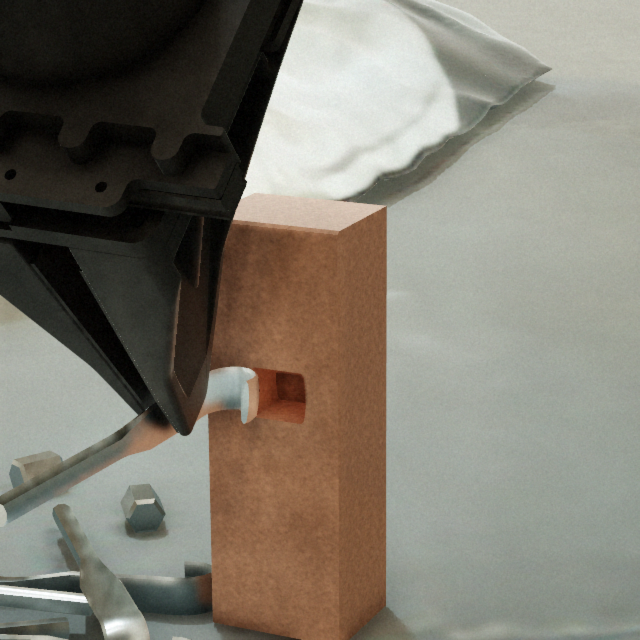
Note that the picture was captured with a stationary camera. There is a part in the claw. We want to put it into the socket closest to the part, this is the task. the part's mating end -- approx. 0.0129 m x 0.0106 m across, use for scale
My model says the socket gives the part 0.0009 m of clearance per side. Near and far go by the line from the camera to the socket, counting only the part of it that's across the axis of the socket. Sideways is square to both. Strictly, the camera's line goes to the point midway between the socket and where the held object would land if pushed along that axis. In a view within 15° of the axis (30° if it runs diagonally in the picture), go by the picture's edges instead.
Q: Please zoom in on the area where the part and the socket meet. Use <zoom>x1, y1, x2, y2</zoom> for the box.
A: <zoom>130, 270, 380, 520</zoom>
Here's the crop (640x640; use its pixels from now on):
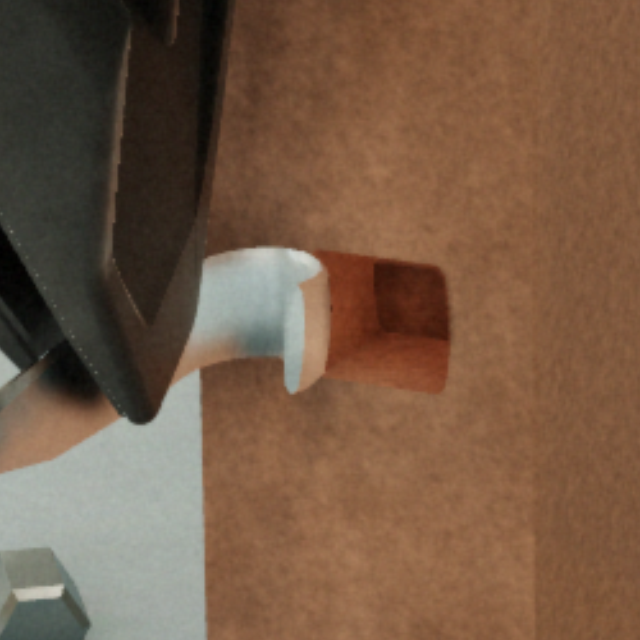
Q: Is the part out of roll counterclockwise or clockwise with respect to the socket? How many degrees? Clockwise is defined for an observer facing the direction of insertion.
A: 3.3 deg clockwise
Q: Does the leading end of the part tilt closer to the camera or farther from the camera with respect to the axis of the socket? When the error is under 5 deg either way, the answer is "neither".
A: neither
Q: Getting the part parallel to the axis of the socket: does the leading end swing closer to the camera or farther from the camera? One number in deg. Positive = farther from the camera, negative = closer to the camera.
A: -1.0
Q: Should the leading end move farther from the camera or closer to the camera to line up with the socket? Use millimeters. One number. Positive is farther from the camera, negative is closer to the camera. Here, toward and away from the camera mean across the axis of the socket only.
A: -4.9
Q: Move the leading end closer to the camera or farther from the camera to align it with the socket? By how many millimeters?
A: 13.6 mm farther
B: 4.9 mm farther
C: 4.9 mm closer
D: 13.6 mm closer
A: C
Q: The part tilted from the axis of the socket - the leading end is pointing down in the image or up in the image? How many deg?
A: 1.2 deg down
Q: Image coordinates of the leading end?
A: (297, 302)
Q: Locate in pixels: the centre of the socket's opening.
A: (377, 321)
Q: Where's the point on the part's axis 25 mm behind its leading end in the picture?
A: (168, 375)
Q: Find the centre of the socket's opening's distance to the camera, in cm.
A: 50.1 cm
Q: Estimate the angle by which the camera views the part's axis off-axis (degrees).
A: 31.6
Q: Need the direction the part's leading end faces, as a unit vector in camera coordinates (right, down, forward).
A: [0.43, -0.23, 0.87]
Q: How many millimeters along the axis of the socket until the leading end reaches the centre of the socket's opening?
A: 2.1 mm
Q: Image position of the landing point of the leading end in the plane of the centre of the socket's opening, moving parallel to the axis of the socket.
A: (307, 295)
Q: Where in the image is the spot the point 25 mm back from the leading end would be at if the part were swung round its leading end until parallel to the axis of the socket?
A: (167, 383)
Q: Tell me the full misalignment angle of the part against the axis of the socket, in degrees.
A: 1.6
